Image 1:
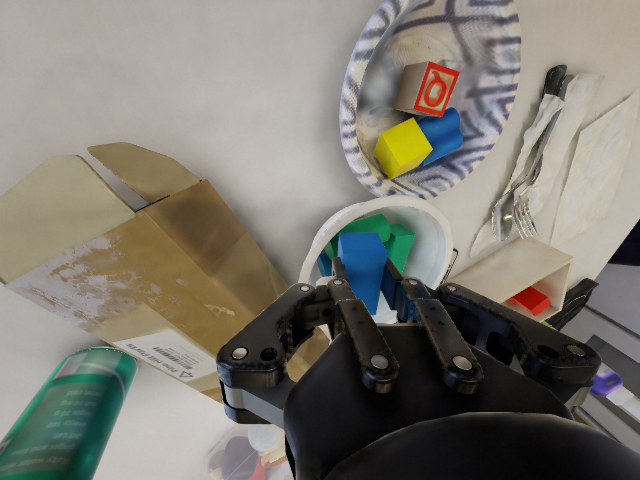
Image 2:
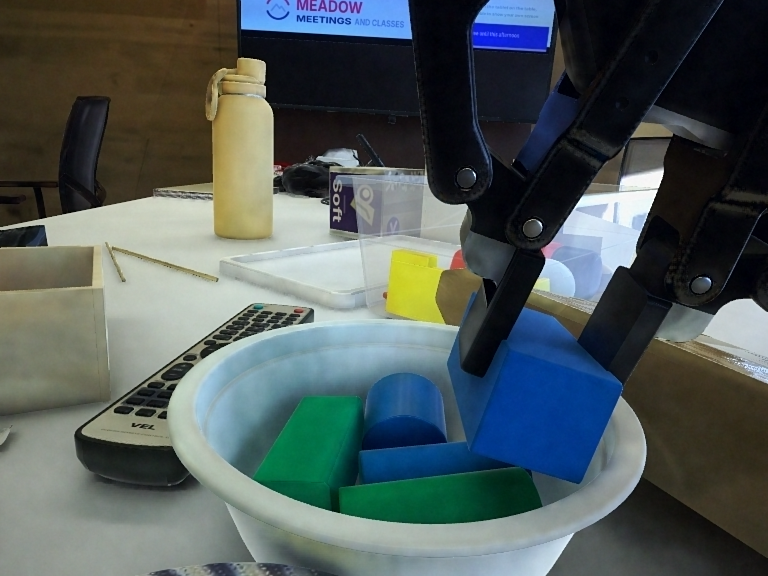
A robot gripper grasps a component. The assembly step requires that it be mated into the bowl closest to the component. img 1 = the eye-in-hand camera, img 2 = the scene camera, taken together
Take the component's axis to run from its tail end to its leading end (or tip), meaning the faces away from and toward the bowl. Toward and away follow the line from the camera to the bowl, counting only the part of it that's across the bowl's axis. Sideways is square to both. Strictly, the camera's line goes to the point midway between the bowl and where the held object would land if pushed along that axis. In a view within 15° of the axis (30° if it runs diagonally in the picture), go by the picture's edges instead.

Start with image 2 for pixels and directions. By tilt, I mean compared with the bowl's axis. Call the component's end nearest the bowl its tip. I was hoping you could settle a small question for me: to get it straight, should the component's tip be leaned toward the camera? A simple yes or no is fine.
No
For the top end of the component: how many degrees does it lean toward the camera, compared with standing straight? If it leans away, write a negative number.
-3°
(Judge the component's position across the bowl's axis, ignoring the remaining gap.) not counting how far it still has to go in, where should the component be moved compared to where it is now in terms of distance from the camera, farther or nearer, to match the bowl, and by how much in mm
farther, 19 mm
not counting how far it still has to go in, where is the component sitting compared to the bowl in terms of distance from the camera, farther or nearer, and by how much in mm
nearer, 19 mm
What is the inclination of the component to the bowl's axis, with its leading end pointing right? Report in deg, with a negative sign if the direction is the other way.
-14
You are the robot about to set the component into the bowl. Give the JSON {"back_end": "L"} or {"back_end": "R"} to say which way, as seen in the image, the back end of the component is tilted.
{"back_end": "R"}
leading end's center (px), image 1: [354, 263]
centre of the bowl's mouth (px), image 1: [379, 276]
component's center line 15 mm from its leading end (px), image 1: [357, 275]
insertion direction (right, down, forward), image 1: [-0.27, -0.49, 0.83]
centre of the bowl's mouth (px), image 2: [405, 388]
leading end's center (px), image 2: [501, 414]
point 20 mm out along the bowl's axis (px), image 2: [409, 335]
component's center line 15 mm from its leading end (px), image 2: [518, 371]
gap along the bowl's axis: 4 mm
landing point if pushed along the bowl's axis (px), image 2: [499, 426]
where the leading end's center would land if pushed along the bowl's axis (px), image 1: [353, 260]
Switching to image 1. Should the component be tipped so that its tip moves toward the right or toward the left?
Its tip should move toward the left.
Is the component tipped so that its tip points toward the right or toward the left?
Its tip points toward the right.
